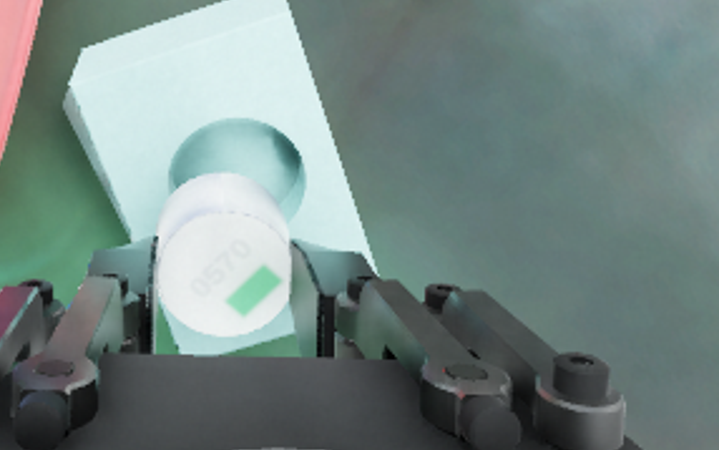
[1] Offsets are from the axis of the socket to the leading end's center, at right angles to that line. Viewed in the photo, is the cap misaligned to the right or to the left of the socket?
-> Left
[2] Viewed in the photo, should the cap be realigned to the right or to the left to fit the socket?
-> Right
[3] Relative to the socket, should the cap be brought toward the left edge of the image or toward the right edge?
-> It should be brought toward the right edge.
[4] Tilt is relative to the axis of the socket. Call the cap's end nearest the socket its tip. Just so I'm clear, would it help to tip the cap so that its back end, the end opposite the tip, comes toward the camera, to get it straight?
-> No
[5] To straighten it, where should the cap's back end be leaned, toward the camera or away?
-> It should be leaned away from the camera.
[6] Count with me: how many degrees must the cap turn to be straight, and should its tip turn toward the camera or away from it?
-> 3 degrees, toward the camera.
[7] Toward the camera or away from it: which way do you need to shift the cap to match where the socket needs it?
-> Toward
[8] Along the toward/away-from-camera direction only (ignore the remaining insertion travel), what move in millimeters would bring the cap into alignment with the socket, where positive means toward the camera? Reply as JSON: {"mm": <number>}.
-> {"mm": 10.1}
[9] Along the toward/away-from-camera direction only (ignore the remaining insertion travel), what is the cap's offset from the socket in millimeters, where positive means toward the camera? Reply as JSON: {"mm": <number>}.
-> {"mm": -10.1}
